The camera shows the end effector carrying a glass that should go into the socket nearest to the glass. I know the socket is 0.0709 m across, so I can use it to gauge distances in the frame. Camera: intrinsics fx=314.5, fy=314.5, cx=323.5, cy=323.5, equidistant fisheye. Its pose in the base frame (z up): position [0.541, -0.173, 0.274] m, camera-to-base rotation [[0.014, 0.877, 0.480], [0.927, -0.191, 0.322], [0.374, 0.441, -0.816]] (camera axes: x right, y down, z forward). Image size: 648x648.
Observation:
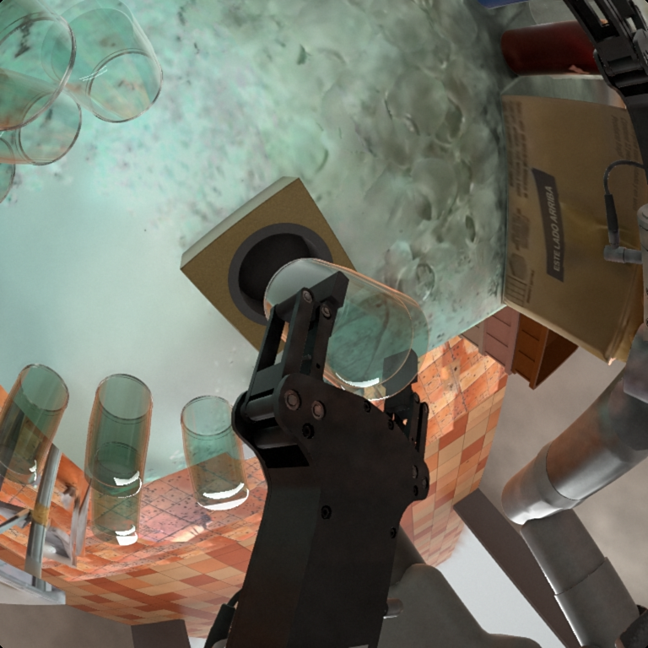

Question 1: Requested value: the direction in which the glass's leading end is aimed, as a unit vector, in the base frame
[0.20, 0.00, -0.98]

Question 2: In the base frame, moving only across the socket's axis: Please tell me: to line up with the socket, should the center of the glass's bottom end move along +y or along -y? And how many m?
-y, 0.0107 m

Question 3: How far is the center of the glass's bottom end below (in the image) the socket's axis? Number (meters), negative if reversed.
0.0127

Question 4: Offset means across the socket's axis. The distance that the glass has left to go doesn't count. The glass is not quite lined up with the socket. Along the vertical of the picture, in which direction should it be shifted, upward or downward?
Upward

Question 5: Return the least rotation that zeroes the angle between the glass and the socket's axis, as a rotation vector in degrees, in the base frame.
[0, 11, 0]

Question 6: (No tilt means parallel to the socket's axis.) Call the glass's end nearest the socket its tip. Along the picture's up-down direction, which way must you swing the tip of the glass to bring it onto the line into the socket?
Upward

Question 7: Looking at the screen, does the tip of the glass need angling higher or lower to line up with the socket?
Higher
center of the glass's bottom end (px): (306, 301)
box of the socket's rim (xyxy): [238, 233, 324, 318]
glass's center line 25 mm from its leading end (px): (317, 308)
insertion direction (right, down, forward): [-0.37, -0.44, 0.82]
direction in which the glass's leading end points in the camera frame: [-0.37, -0.26, 0.89]
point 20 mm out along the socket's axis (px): (290, 286)
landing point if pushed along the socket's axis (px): (296, 290)
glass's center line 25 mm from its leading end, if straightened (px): (318, 315)
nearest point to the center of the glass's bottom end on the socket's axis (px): (291, 287)
